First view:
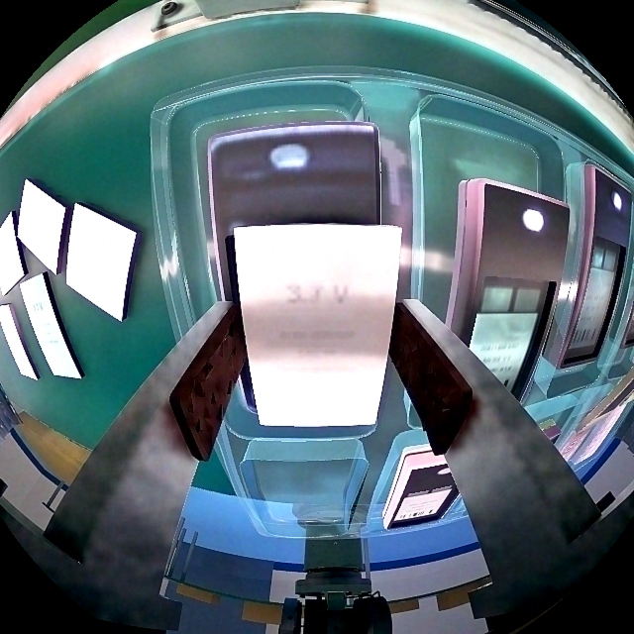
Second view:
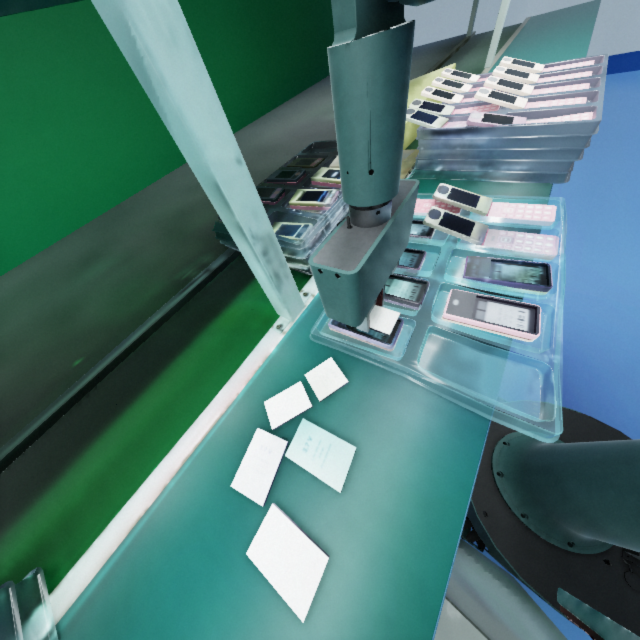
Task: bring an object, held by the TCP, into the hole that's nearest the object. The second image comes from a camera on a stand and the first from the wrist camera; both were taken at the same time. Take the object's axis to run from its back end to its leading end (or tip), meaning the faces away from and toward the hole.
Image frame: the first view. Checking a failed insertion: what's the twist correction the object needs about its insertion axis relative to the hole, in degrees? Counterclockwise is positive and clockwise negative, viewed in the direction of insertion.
2°
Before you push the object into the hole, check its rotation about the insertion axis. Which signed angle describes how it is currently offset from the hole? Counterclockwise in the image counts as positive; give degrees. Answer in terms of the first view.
-2°
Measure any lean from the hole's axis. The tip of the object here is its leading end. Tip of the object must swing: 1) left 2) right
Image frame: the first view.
2
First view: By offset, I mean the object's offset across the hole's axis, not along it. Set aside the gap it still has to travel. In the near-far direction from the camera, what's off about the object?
It's too near the camera.
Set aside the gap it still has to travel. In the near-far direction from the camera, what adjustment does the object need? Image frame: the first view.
Move it farther from the camera.
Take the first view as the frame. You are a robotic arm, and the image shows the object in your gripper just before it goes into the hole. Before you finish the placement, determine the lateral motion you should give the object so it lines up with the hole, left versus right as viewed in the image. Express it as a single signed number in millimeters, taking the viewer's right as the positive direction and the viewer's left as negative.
-5.7 mm
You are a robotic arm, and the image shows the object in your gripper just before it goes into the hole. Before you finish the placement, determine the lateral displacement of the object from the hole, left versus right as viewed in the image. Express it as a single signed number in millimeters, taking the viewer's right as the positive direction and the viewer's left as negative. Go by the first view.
+5.7 mm
